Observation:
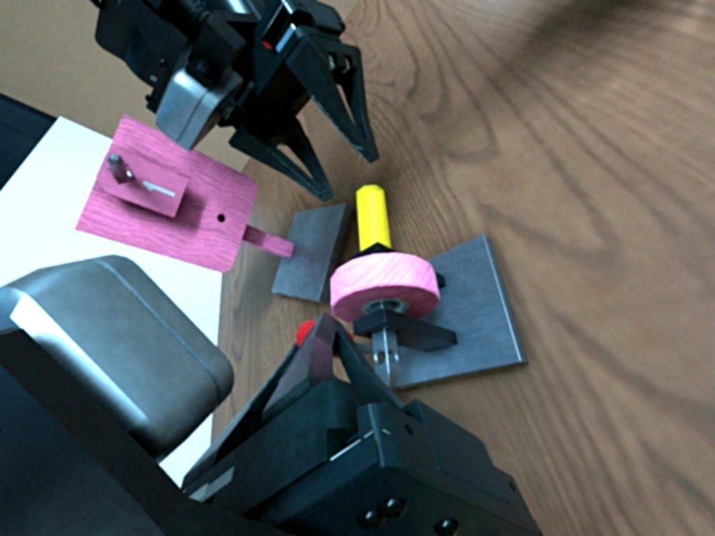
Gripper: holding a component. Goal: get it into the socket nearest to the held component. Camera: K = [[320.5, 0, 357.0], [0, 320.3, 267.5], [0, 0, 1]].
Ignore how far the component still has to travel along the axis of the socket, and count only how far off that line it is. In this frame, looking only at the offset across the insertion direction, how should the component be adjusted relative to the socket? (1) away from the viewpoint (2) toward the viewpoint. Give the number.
2
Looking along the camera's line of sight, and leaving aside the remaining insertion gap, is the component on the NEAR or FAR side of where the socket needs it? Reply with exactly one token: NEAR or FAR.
FAR
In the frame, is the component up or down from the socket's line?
It's up from the line in the frame.
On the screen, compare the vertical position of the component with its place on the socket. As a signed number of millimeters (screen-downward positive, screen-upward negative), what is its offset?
-3 mm
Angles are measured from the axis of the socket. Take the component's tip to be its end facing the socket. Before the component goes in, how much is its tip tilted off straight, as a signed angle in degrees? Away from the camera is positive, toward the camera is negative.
+10.1°
